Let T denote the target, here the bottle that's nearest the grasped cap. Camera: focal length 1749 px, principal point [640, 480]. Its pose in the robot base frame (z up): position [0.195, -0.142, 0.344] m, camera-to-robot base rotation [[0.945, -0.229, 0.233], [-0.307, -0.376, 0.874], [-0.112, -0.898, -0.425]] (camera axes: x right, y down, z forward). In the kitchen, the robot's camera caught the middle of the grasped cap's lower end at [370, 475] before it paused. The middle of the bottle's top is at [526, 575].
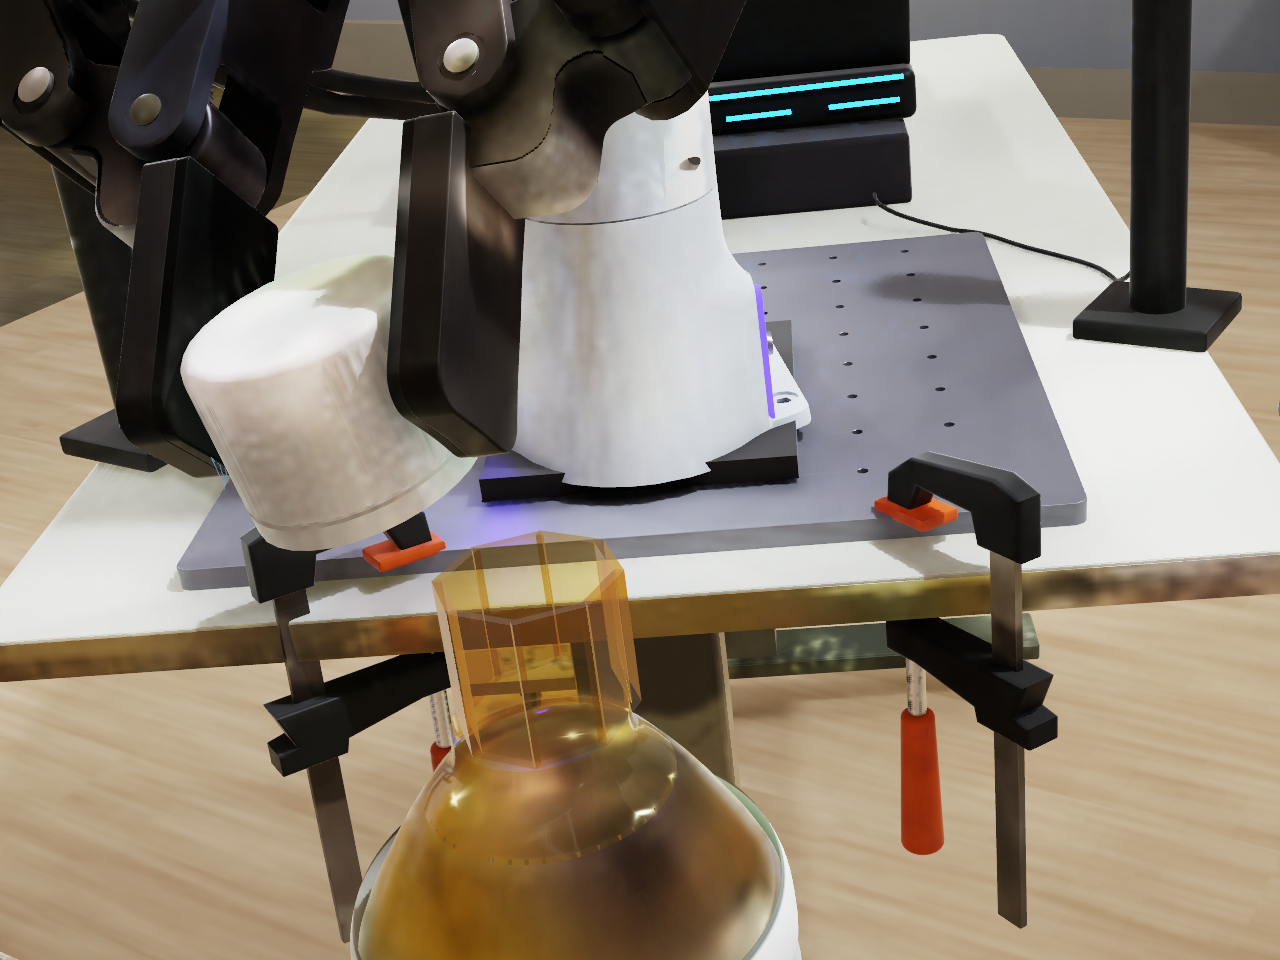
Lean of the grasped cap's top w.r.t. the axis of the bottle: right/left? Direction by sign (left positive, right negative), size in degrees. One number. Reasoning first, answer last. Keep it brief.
Bottom at [370, 475]
20 mm back along its center line: [306, 345]
If it were straight, that would be at [342, 331]
The difference has a component of 37.8 px left
At about 8.16 px/mm, that's 37.8 / 8.16 = 4.6 mm
Its top leans asin(4.6 / 20) = 13° that way, so its bottom points right
Answer: 13

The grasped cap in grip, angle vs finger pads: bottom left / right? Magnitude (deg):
3° right

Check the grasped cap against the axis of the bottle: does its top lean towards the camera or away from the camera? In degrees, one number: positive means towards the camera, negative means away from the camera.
4

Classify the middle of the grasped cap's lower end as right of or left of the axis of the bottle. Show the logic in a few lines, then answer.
Bottom at [370, 475], bottle at [526, 575]
Gap along the axis ≈ 20.3 mm
Pushed straight on, it lands at [397, 611]
Its miss has a component of 133.4 px left
Scale that way ≈ 7.41 px/mm
Offset = 133.4 / 7.41 = 18.0 mm
Answer: Left

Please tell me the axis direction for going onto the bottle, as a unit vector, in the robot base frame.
[0.00, 0.00, -1.00]

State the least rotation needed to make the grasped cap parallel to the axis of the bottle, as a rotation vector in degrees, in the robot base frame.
[-2, 14, 0]

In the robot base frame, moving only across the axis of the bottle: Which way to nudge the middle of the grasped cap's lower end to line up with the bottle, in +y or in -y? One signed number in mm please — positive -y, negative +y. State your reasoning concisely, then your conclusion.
Move right ≈ 18.0 mm, along [0.99, -0.14, 0.00]
Move away from the camera ≈ 3.6 mm, along [0.14, 0.99, 0.00]
y: 18.0 × -0.14 + 3.6 × 0.99 = 1.0 mm
Answer: -1.0

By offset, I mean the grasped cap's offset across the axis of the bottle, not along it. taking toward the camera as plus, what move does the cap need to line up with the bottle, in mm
-3.6 mm
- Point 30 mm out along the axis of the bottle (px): [494, 373]
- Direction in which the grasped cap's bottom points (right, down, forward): [0.32, 0.80, 0.50]
